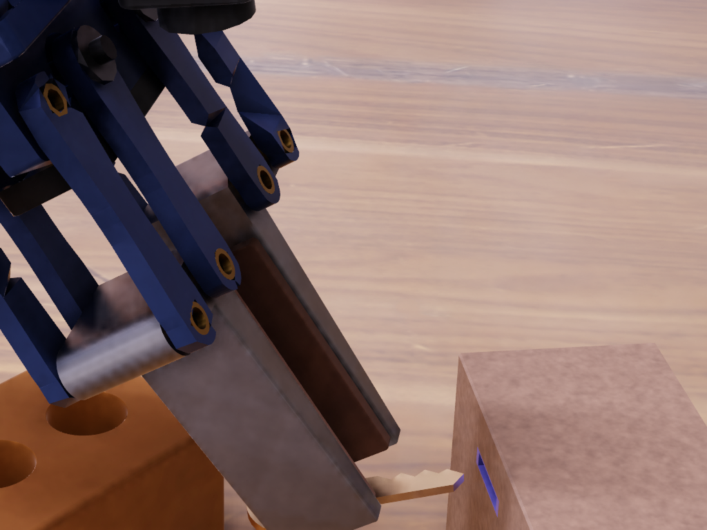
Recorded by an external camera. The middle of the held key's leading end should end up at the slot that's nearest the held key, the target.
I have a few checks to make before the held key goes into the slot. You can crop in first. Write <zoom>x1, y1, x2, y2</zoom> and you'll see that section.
<zoom>350, 340, 540, 530</zoom>
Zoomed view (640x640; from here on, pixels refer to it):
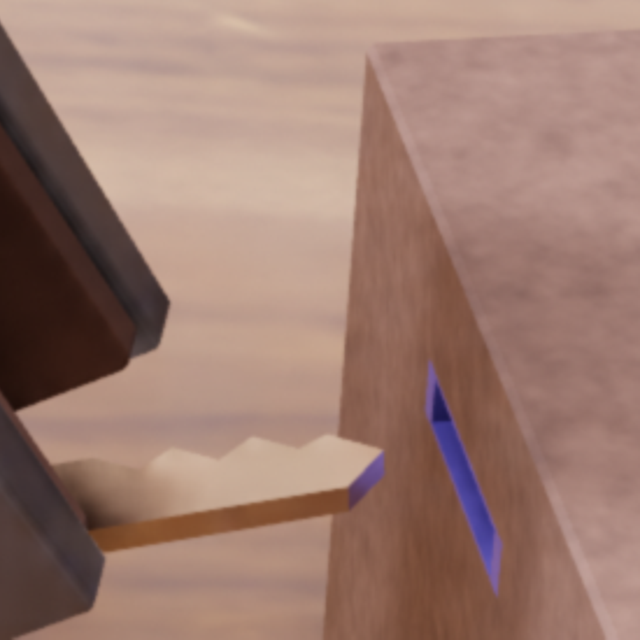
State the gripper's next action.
Swing the held key's back end 5° toward the top of the picture and 3° toward the viewer, pivoting on its leading end. Shift the held key 1.0 mm toward the bottom of the picture and 3.4 mm away from the viewer. Then push it straight in.
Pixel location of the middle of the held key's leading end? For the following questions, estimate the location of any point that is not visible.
(384, 464)
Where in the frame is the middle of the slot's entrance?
(462, 475)
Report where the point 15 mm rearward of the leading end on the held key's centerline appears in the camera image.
(145, 500)
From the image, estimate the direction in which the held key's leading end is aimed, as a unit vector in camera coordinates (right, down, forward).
[0.98, -0.13, 0.12]
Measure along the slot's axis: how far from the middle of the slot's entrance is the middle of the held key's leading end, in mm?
5.6 mm
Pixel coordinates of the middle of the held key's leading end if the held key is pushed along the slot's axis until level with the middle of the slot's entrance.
(473, 458)
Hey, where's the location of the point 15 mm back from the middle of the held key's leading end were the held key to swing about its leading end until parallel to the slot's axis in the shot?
(145, 479)
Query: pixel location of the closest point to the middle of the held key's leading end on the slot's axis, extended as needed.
(374, 481)
